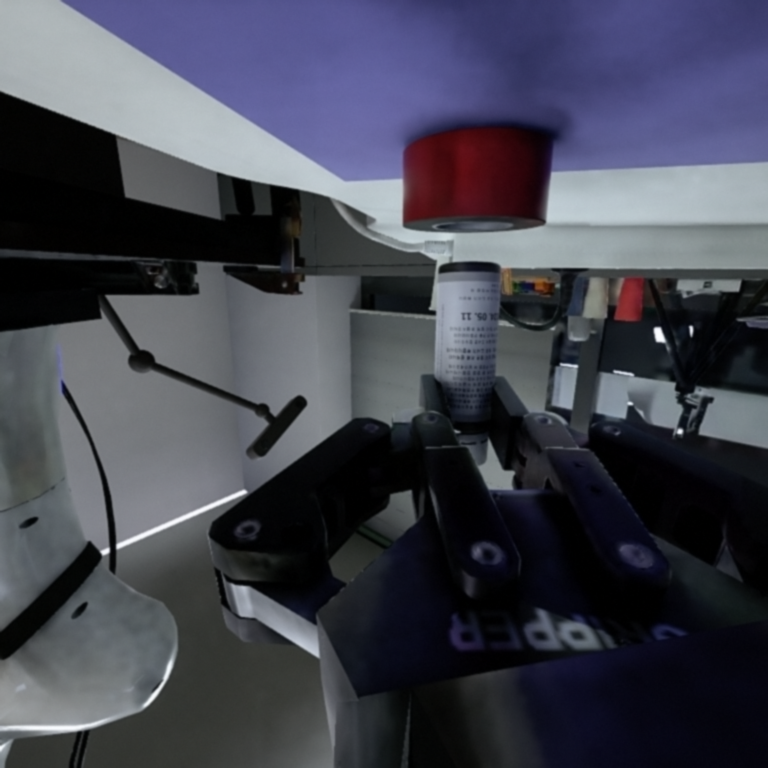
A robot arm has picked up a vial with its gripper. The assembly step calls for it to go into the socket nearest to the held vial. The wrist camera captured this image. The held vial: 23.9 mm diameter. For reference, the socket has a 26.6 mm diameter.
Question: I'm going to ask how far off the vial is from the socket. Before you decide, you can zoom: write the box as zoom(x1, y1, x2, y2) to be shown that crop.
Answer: zoom(320, 180, 640, 500)
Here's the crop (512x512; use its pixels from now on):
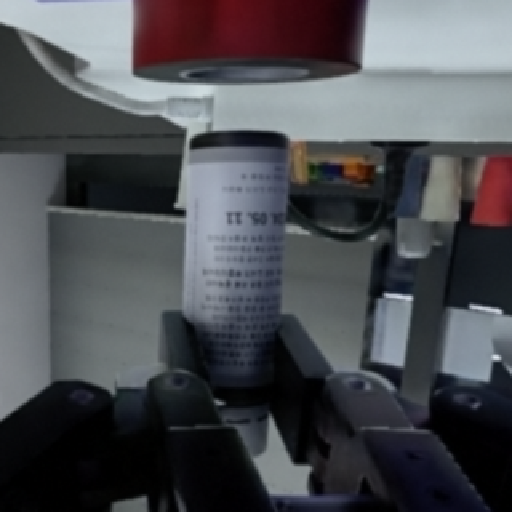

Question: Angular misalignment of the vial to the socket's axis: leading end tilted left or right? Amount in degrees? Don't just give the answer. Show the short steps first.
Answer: Leading end at [239, 135]
50 mm back along its center line: [229, 340]
If it were straight, that would be at [227, 335]
The difference has a component of 2.5 px right
At about 3.98 px/mm, that's 2.5 / 3.98 = 0.6 mm
Its back end leans asin(0.6 / 50) = 1° that way, so its leading end points left
=> 1° left

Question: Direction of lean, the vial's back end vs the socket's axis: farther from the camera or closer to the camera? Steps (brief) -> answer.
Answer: Leading end at [239, 135]
50 mm back along its center line: [229, 340]
If it were straight, that would be at [227, 335]
The difference has a component of 5.1 px closer to the camera
At about 1.09 px/mm, that's 5.1 / 1.09 = 4.7 mm
Its back end leans asin(4.7 / 50) = 5° that way, so its leading end points farther from the camera
=> closer
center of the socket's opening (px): [243, 74]
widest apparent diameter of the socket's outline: 118 px
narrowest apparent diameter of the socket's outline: 12 px
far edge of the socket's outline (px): [243, 80]
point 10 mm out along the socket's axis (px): [240, 119]
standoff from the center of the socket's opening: 13.5 mm
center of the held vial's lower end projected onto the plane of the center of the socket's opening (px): [242, 74]
